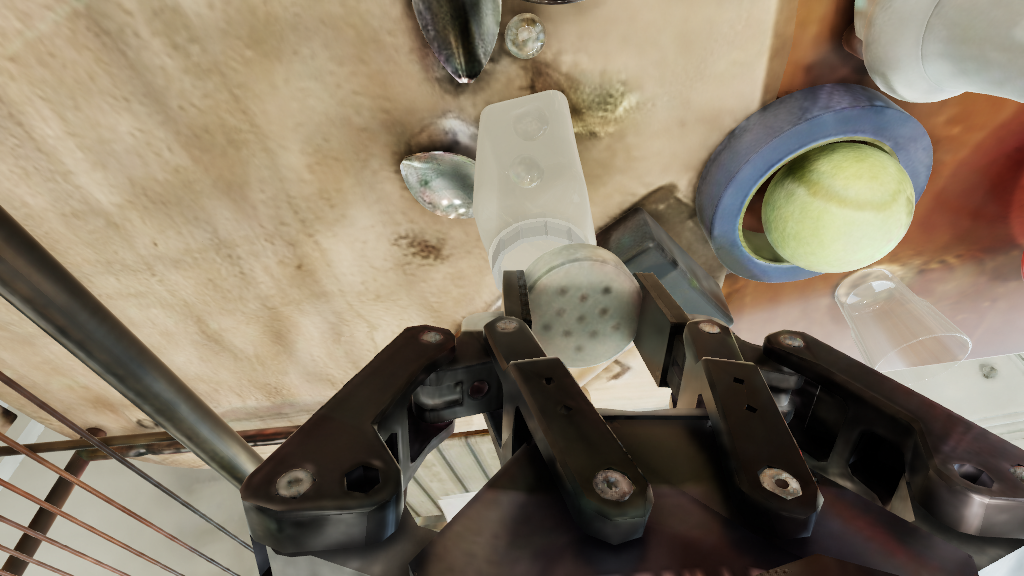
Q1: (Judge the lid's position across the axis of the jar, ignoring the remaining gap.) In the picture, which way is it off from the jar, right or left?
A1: right
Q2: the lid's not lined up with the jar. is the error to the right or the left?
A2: to the right
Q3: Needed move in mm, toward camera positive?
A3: 3.6 mm
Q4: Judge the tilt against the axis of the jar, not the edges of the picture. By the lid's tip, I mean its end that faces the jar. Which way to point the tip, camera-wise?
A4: Toward the camera.
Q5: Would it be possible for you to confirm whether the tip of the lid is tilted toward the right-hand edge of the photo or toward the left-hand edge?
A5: It is tilted toward the left-hand edge.
